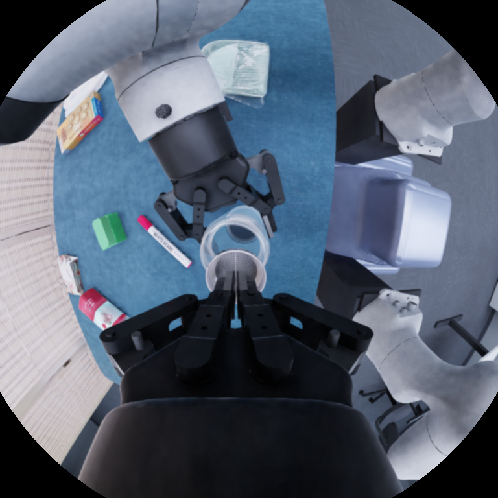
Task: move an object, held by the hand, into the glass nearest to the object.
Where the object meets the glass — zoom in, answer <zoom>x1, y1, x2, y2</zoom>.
<zoom>160, 180, 320, 340</zoom>
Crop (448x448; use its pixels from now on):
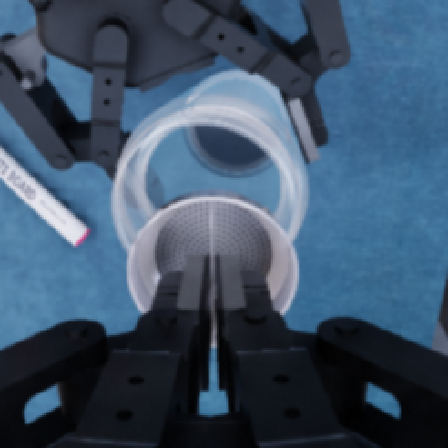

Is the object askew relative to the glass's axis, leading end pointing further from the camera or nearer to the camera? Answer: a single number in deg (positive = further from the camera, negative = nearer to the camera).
-2

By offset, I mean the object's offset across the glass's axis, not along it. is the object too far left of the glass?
no

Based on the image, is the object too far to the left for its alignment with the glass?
No

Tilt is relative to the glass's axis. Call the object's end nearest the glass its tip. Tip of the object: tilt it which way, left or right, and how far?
6° to the right

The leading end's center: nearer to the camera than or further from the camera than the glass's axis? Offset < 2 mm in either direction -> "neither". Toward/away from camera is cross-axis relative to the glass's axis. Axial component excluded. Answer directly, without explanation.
further

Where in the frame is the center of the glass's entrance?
(203, 210)

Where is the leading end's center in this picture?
(213, 255)

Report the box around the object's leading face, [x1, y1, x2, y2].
[147, 193, 279, 311]

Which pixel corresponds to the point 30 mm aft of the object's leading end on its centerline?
(211, 304)

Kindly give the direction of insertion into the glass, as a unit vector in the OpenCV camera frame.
[0.04, -0.27, 0.96]

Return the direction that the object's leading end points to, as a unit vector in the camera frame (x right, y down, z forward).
[-0.04, -0.34, 0.94]

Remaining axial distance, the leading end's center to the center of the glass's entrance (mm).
5.7 mm

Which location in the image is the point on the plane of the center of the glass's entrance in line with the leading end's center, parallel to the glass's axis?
(215, 249)
